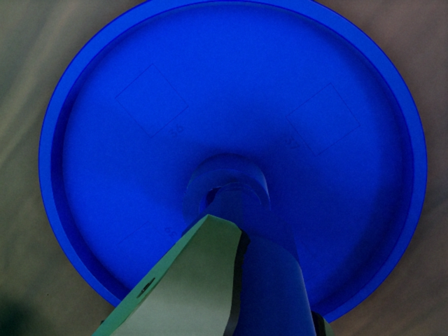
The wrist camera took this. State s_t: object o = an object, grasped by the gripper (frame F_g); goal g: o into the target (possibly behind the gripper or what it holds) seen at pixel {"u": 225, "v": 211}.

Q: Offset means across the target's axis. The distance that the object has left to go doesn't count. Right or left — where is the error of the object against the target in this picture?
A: Right
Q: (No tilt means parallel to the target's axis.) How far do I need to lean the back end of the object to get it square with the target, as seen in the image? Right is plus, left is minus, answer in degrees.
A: -2°
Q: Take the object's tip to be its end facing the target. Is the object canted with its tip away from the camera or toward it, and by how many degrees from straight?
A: Tip toward the camera, 11°
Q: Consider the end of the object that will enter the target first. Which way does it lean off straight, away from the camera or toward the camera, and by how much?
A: Toward the camera, 11°
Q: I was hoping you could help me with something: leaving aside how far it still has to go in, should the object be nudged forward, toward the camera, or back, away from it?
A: back
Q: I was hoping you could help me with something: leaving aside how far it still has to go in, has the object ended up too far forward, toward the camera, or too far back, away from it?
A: forward
